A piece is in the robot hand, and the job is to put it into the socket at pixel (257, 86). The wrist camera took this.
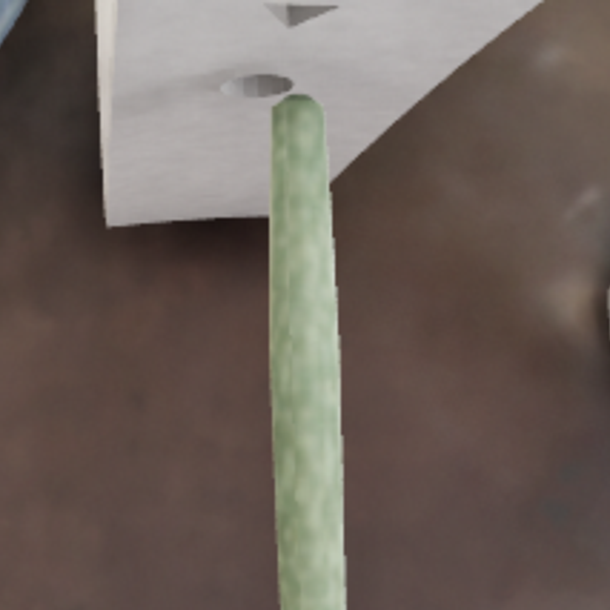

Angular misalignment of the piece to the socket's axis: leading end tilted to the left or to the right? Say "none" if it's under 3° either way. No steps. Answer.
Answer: none

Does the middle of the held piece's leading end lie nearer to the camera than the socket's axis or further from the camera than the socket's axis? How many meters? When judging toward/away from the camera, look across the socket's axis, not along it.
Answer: nearer, 0.005 m

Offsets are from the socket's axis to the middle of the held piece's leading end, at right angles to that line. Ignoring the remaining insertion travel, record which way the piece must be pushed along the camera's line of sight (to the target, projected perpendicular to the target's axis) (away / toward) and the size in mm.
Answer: Away, 5 mm

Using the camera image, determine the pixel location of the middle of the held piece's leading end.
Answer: (297, 97)

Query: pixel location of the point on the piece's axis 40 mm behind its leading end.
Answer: (311, 581)

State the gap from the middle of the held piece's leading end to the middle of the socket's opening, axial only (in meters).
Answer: 0.003 m

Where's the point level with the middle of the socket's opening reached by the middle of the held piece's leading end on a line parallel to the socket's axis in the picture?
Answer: (295, 62)
